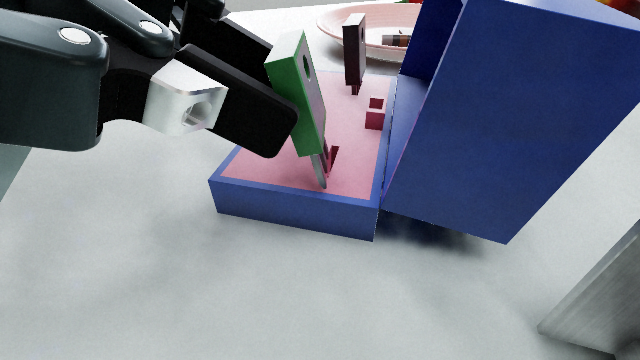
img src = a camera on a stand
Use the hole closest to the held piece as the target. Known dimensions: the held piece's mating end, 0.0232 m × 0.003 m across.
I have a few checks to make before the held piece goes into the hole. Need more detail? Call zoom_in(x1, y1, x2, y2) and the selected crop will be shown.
zoom_in(120, 30, 420, 330)
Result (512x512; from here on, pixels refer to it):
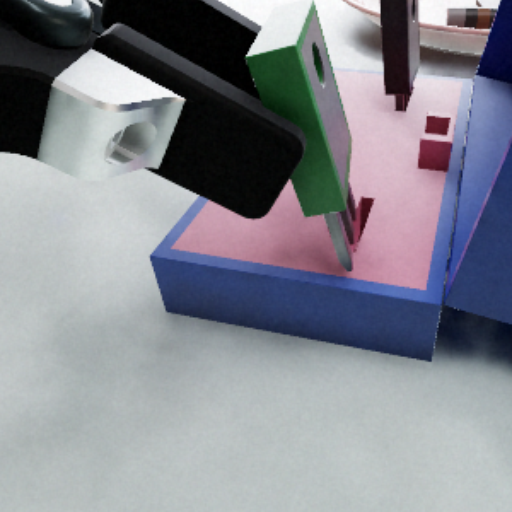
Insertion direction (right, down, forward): [0.00, 0.77, 0.64]
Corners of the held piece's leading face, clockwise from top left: (350, 219), (357, 217), (353, 272), (346, 273)
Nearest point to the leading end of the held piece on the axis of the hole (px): (358, 219)
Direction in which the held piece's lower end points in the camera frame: [0.25, 0.75, 0.61]

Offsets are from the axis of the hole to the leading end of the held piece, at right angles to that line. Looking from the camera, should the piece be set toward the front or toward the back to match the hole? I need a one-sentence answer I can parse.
It should be set toward the back.

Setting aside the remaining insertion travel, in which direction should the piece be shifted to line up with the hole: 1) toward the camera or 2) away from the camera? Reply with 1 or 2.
2
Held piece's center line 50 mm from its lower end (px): (289, 44)

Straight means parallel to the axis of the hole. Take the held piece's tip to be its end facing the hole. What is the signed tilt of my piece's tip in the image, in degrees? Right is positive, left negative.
15°

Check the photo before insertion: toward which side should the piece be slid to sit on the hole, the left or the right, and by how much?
The right, 1.6 mm

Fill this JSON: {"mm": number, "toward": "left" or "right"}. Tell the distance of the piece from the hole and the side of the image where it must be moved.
{"mm": 1.6, "toward": "right"}
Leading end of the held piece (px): (352, 243)
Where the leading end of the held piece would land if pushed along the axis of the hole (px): (352, 247)
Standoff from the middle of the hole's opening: 1.2 mm

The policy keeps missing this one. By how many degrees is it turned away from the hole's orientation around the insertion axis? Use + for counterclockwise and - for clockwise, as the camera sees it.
10°
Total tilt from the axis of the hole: 15°
